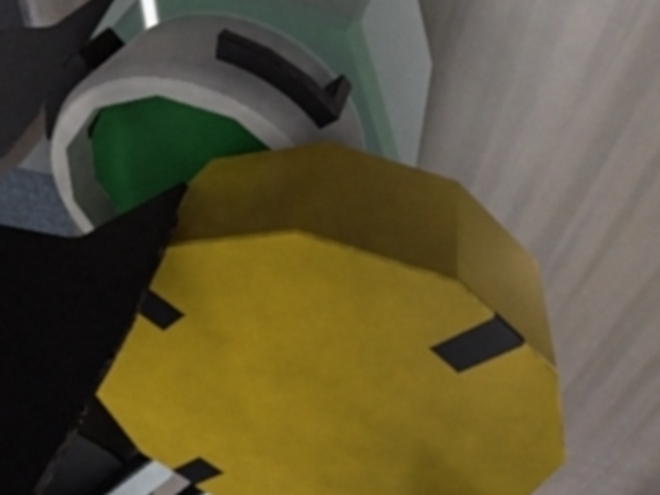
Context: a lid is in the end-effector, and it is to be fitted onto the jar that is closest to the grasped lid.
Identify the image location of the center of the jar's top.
(190, 212)

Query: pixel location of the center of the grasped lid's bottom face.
(334, 316)

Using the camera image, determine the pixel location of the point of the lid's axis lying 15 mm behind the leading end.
(314, 400)

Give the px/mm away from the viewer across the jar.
4.6

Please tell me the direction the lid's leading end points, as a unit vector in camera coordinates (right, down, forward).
[0.19, -0.56, 0.81]

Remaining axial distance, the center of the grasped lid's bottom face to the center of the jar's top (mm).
2 mm

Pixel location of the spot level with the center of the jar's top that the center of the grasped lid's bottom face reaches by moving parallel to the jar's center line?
(337, 304)

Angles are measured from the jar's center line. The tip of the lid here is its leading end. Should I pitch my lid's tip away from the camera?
No.

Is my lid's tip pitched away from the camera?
Yes.

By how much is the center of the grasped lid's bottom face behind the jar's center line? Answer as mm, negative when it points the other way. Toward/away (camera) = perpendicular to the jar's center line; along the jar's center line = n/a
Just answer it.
7

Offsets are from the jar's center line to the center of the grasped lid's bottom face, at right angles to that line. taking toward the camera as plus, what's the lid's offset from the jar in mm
-7 mm
